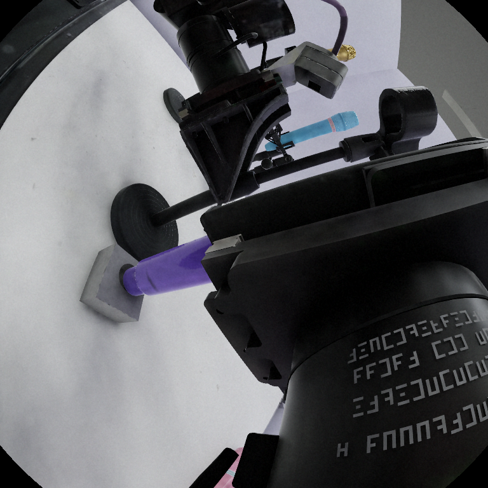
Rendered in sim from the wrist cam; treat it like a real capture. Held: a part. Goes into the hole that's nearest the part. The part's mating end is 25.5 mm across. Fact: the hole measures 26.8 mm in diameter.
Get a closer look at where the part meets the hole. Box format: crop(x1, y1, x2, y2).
crop(100, 240, 210, 350)
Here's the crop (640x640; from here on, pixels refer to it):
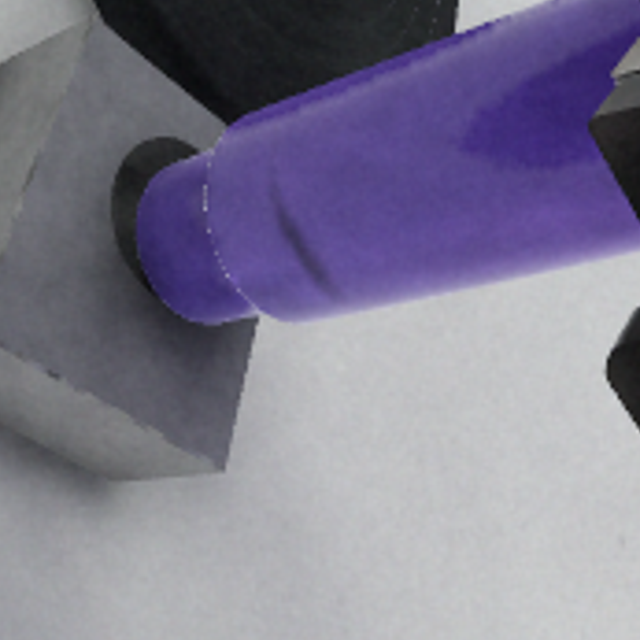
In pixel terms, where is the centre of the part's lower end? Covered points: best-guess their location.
(195, 243)
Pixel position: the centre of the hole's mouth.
(177, 220)
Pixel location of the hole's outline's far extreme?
(234, 204)
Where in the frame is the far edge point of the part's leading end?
(249, 227)
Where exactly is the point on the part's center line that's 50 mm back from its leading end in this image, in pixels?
(436, 172)
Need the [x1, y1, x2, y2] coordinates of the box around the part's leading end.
[131, 163, 254, 325]
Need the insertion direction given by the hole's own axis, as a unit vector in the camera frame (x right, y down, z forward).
[-0.91, 0.28, 0.30]
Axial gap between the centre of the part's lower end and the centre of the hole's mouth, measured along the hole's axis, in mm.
4.3 mm
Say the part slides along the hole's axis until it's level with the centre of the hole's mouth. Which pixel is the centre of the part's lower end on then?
(178, 248)
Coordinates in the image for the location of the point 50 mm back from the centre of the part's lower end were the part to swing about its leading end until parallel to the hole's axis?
(435, 174)
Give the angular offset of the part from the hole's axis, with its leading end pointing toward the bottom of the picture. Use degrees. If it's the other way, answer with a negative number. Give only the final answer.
0
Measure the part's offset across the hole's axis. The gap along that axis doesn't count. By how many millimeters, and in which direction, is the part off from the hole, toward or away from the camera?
1.6 mm toward the camera
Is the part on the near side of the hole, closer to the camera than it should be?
Yes
